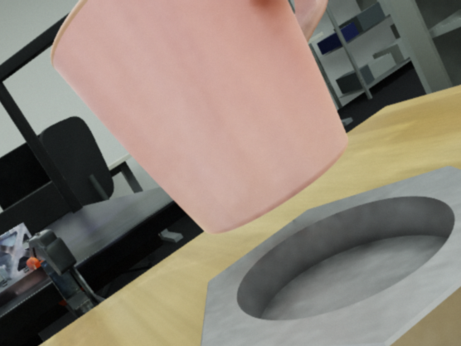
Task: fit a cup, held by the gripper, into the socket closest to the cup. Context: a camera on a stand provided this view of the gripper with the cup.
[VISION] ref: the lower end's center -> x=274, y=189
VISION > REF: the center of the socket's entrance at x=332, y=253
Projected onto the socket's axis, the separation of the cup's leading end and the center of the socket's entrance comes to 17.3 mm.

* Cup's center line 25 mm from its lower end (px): x=226, y=118
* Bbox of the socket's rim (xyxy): [236, 196, 454, 319]
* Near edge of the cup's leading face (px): x=281, y=206
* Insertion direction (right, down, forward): [0.52, 0.83, 0.19]
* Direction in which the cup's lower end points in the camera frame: [0.59, 0.80, 0.11]
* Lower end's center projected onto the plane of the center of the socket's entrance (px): x=301, y=238
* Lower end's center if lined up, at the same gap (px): x=302, y=196

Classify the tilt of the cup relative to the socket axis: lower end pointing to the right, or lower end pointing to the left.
Right

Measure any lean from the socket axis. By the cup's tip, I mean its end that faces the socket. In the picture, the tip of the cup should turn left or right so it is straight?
left

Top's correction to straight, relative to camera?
3° toward the camera.

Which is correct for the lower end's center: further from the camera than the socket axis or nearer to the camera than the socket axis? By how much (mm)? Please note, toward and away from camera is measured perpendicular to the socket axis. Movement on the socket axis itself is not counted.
20 mm further
